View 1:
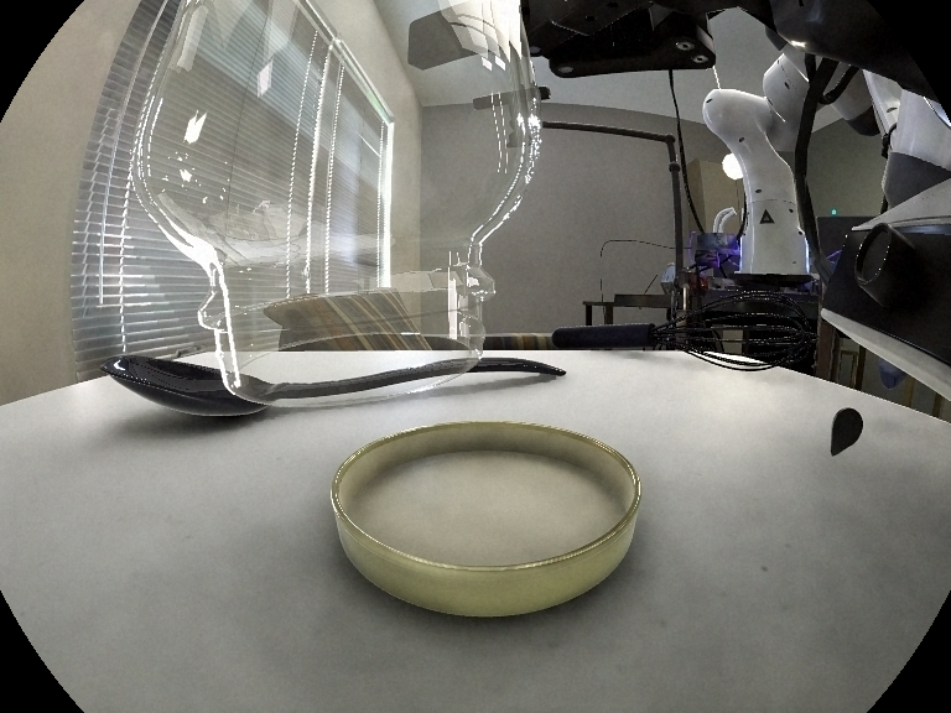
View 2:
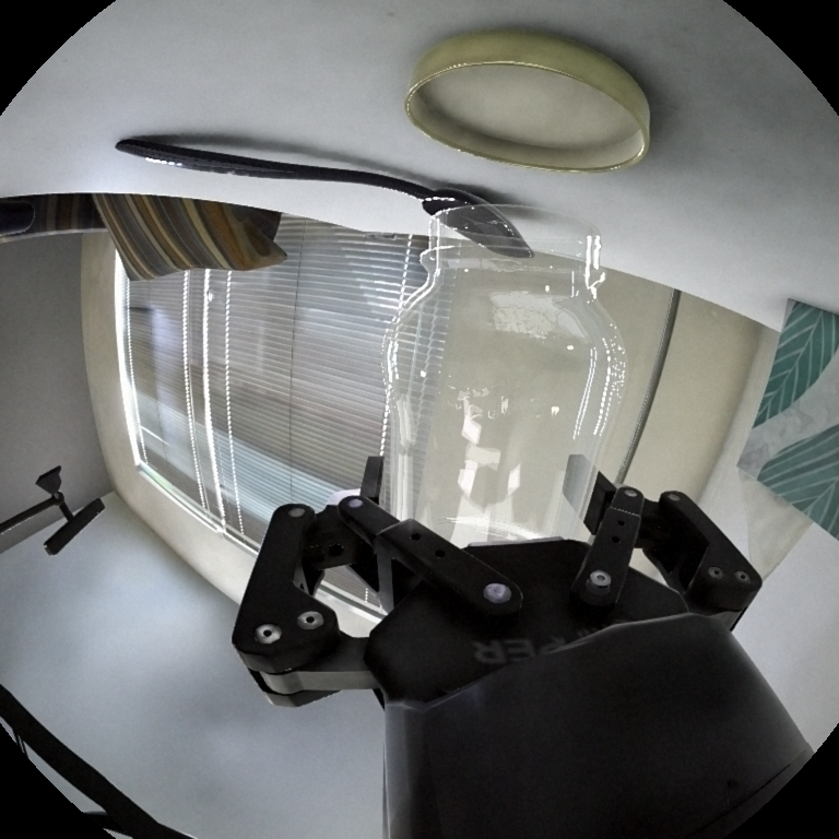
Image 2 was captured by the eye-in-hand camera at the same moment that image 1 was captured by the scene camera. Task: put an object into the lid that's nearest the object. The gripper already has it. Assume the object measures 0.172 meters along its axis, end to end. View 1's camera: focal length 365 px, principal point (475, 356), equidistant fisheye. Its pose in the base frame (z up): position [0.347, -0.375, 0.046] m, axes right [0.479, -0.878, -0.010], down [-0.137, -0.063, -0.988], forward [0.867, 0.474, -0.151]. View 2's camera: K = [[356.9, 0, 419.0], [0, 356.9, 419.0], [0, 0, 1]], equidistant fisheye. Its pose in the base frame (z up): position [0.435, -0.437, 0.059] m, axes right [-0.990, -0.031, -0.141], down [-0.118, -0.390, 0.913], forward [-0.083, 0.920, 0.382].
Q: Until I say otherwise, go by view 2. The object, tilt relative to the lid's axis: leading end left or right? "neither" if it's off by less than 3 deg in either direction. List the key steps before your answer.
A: Leading end at (515, 224)
50 mm back along its center line: (506, 364)
If it were straight, that would be at (491, 361)
The difference has a component of 15.5 px right
At about 2.77 px/mm, that's 15.5 / 2.77 = 5.6 mm
Its tail end leans asin(5.6 / 50) = 6° that way, so its leading end points left
Answer: Left
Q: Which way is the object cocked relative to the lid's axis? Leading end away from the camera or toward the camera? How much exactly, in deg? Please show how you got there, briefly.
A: Leading end at (515, 224)
50 mm back along its center line: (506, 364)
If it were straight, that would be at (491, 361)
The difference has a component of 0.4 px toward the camera
At about 0.54 px/mm, that's 0.4 / 0.54 = 0.7 mm
Its tail end leans asin(0.7 / 50) = 1° that way, so its leading end points away from the camera
Answer: Away, 1 deg
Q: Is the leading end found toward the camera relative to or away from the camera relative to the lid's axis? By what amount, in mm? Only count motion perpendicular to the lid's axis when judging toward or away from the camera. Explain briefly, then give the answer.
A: View 2: leading end at (515, 224), lid at (526, 129)
View 1: leading end at (352, 358), lid at (486, 469)
Let g be the gap along the axis, d the offset away from view 2's camera, and s the offset to the right in view 2
s ≈ 0.8 mm
In view 2 it looks 34.3 mm out along the axis: 0.9 g + 0.44 d = 34.3
In view 1 it looks -29.9 mm across the axis (right is positive): -0.98 d - 0.21 s = -29.9
Solving: g = 23.3 mm, d = 30.3 mm
Answer: Away, 30.3 mm
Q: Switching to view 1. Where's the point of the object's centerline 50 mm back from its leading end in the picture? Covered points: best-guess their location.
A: (343, 136)
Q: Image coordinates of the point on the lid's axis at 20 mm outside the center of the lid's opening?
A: (485, 378)
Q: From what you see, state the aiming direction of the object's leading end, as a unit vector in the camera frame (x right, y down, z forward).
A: [0.02, 0.96, 0.26]
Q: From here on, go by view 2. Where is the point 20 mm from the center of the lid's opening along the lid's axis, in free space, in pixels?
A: (517, 192)
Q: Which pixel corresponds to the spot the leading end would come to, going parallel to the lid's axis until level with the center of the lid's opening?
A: (524, 165)
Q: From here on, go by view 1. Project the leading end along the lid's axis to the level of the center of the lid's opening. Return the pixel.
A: (360, 455)
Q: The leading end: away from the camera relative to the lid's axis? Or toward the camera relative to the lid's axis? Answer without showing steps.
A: Away
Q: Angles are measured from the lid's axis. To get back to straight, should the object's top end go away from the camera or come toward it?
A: Away
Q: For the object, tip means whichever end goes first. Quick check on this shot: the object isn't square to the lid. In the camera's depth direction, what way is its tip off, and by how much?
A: Away from the camera, 6°
